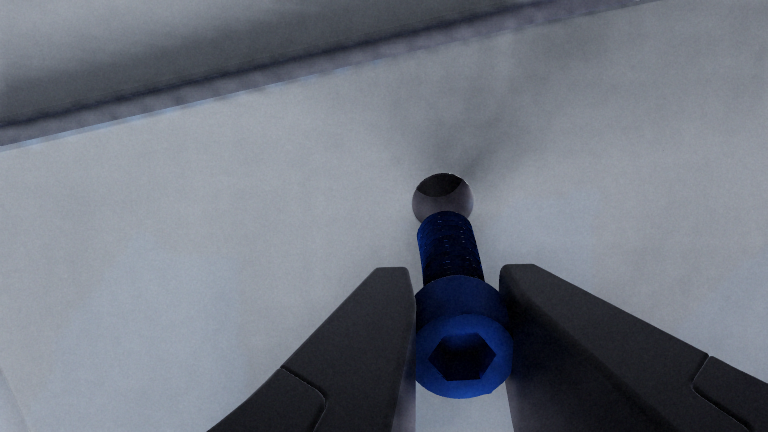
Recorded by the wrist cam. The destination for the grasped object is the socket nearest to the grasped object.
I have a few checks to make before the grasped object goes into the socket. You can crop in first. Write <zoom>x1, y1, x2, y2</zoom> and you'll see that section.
<zoom>300, 110, 580, 390</zoom>
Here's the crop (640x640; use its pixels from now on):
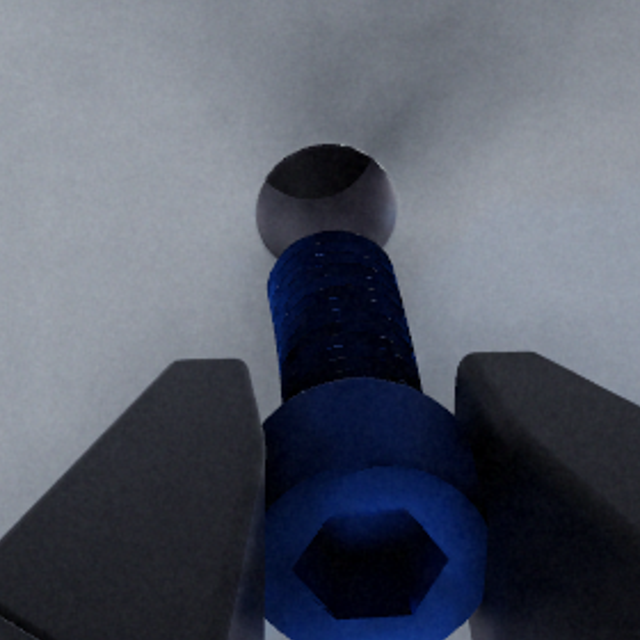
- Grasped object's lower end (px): [331, 282]
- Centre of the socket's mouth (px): [326, 211]
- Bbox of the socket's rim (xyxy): [257, 145, 395, 275]
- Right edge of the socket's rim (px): [395, 198]
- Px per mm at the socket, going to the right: 15.4
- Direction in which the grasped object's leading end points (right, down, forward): [-0.01, -0.48, 0.88]
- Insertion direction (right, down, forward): [-0.01, -0.38, 0.93]
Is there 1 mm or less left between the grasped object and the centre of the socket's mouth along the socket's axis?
No
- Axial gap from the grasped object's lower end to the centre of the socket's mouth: 8 mm
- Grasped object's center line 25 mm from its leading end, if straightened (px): [368, 477]
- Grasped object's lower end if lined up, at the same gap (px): [336, 257]
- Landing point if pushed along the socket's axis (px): [322, 234]
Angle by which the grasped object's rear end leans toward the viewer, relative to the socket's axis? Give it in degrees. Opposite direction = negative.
-7
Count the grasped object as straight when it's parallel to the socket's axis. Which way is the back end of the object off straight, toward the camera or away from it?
Away from the camera, by 7°.
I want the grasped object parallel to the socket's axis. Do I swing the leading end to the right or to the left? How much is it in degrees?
Left, 1 deg
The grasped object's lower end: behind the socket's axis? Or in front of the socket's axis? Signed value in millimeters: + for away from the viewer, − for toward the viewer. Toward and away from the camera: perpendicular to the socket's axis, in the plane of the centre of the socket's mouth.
2
